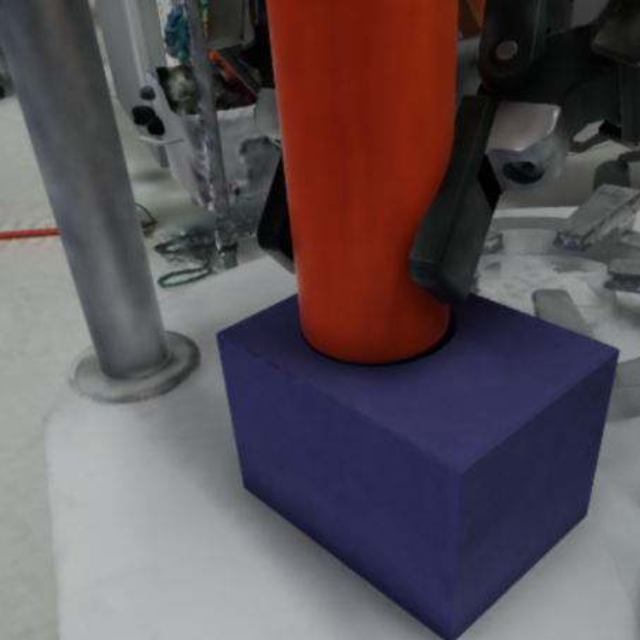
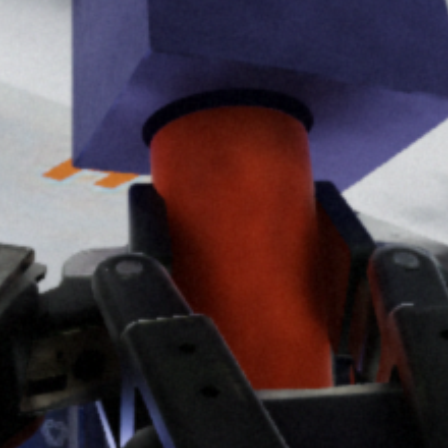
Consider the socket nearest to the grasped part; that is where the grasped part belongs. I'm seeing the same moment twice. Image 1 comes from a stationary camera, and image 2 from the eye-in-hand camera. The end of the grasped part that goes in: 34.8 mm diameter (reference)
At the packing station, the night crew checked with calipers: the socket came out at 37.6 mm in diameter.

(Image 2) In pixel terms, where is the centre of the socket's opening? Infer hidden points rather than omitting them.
(228, 130)
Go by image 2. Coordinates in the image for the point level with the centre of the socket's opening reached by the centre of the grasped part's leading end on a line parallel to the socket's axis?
(228, 135)
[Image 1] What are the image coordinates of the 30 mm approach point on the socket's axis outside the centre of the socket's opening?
(374, 203)
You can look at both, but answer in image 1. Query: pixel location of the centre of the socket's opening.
(378, 323)
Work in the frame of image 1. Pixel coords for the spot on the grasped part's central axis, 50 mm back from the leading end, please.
(365, 107)
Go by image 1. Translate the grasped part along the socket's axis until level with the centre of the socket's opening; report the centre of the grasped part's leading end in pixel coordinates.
(374, 328)
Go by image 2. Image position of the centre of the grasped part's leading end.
(228, 139)
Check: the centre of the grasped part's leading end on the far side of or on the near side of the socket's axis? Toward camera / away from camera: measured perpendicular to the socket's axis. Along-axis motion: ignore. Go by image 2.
far side
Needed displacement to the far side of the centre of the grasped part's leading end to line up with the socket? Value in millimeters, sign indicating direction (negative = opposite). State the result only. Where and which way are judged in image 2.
-2.7
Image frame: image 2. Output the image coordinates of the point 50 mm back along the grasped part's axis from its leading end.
(244, 368)
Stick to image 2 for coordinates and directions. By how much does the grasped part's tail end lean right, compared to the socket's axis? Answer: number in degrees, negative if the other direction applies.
0
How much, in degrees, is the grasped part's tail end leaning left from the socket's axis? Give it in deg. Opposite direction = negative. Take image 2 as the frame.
0
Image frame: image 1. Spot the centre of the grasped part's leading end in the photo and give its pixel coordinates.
(374, 325)
